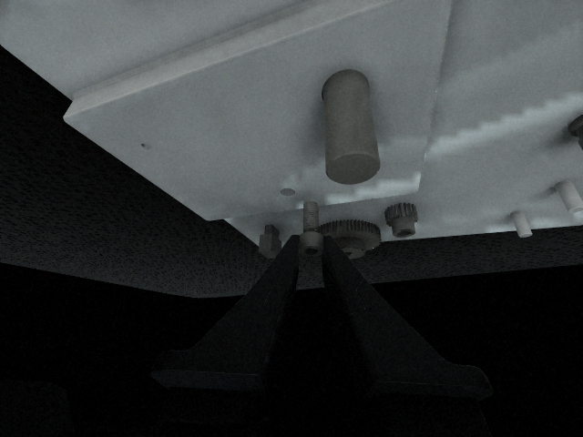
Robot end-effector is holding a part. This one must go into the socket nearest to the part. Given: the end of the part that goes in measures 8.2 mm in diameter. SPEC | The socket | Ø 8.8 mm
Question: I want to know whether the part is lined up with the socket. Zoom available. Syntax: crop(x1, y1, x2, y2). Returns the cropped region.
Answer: crop(260, 150, 380, 270)
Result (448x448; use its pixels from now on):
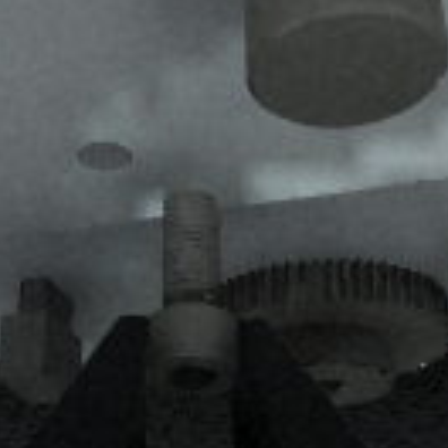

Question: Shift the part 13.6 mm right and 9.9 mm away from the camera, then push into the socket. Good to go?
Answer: Not yet. That move goes the wrong way. Tilt the part's tail end 7° away from the camera, pivoting on its leading end. Move the part 13.6 mm left and 9.9 mm away from the camera. Then slide it straight in.

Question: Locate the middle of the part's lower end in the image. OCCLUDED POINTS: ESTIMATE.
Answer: (190, 205)

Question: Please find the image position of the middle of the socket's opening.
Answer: (104, 157)

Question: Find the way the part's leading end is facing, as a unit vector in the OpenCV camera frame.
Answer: [0.04, -0.84, 0.55]

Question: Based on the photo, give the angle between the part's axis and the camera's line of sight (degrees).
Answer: 54°

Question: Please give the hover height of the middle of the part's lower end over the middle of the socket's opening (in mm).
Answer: 14.2 mm

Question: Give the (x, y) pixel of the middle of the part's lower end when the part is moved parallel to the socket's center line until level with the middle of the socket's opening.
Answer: (191, 125)
